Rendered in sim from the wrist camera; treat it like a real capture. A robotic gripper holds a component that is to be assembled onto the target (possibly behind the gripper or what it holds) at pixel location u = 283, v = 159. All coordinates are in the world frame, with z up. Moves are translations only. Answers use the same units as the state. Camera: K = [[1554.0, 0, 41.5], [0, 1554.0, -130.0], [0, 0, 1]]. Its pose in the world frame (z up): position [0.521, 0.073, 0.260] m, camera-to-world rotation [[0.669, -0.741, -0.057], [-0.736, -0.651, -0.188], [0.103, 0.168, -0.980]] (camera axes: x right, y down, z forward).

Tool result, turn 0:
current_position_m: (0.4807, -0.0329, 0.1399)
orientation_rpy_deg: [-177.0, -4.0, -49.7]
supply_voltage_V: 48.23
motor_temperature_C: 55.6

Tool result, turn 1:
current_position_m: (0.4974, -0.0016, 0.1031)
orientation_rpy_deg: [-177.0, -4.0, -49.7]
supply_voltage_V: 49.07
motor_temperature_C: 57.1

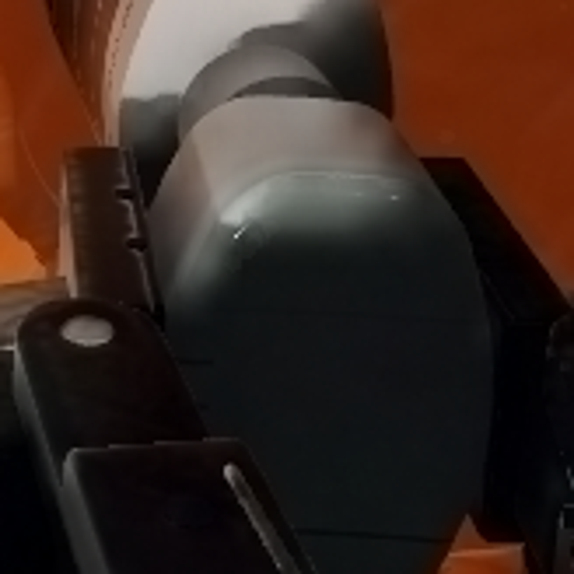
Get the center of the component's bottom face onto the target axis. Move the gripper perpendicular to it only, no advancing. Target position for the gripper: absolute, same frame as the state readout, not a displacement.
(0.5083, 0.0049, 0.1031)
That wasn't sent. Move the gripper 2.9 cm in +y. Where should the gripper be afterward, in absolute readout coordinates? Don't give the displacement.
(0.4974, 0.0274, 0.1031)
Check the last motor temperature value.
57.1 C
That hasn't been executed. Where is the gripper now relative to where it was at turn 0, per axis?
(0.0167, 0.0313, -0.0368)
